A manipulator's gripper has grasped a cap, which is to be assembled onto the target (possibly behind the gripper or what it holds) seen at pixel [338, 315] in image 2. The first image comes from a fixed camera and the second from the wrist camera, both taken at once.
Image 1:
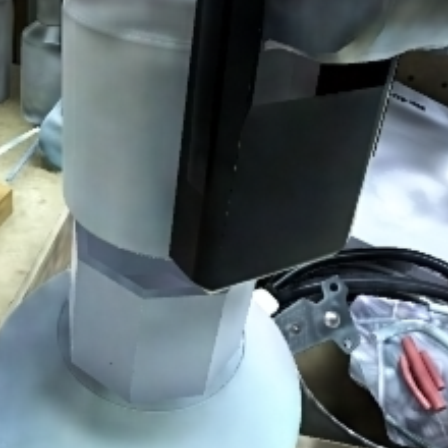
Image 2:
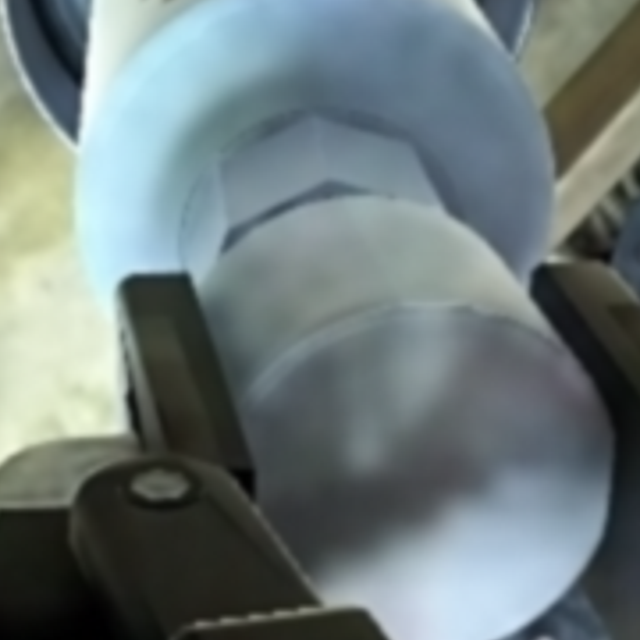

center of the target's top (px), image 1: [168, 228]
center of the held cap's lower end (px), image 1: [184, 188]
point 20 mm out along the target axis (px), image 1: [188, 101]
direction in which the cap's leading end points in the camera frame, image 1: [-0.10, 0.91, 0.41]
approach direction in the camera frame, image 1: [-0.15, 0.86, 0.48]
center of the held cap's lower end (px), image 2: [349, 361]
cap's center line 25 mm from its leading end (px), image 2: [413, 491]
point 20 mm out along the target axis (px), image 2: [360, 409]
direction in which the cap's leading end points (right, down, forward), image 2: [0.00, -0.37, 0.93]
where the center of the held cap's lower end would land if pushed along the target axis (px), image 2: [343, 334]
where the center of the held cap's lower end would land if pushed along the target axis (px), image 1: [178, 223]

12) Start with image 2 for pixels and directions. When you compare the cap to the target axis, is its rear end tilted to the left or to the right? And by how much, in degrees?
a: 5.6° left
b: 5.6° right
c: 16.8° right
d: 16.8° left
b

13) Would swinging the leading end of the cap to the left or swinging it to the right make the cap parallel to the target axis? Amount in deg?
right, 5.6°

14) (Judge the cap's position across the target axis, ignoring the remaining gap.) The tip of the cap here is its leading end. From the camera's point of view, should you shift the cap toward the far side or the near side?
The near side
